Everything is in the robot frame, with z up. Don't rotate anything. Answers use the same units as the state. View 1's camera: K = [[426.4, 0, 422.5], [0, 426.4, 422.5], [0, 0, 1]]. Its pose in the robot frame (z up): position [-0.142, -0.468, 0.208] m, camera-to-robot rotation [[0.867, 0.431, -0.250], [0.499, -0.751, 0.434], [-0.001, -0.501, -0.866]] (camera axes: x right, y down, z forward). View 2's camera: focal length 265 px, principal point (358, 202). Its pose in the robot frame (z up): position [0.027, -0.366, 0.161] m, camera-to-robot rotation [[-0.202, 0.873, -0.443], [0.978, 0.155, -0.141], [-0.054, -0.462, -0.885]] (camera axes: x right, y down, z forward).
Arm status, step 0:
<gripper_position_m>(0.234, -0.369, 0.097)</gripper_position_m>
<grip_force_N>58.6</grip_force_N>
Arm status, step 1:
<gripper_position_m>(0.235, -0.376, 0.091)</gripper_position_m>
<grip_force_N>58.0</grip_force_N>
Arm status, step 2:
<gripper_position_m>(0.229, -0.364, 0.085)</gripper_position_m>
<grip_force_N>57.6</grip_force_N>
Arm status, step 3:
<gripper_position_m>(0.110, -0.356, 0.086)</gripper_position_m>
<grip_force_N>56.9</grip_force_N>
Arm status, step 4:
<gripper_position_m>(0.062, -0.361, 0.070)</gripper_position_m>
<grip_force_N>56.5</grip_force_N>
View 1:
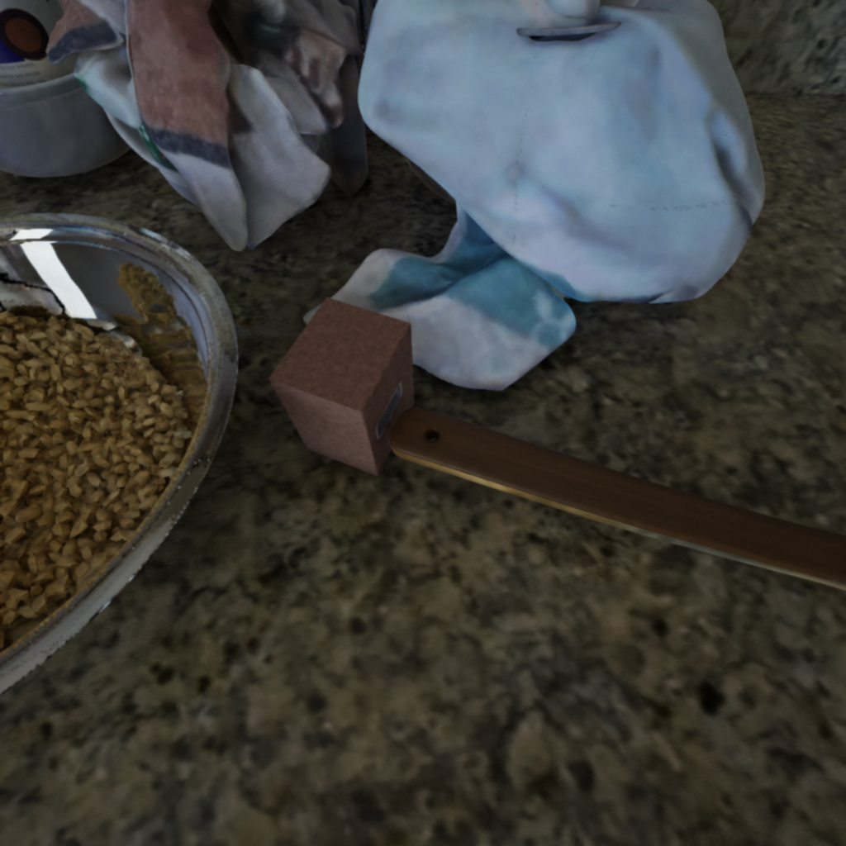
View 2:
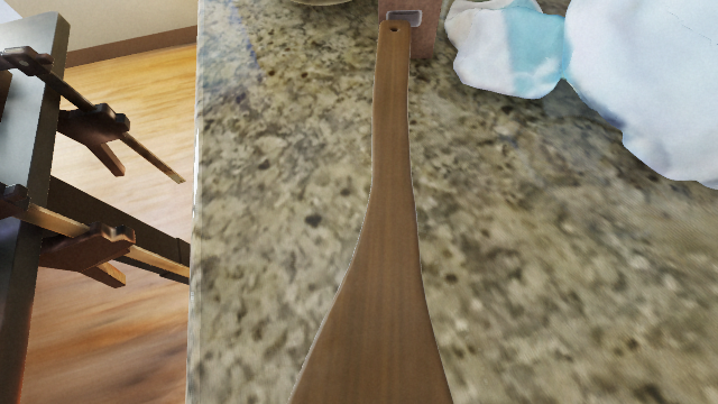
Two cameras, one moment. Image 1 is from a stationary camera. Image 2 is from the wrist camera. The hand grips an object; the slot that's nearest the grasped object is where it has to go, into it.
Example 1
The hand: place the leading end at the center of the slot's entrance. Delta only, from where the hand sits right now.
(-0.007, 0.006, 0.001)
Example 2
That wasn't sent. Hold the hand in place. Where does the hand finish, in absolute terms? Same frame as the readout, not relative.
(0.062, -0.361, 0.070)
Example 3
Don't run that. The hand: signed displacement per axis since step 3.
(-0.048, -0.005, -0.016)
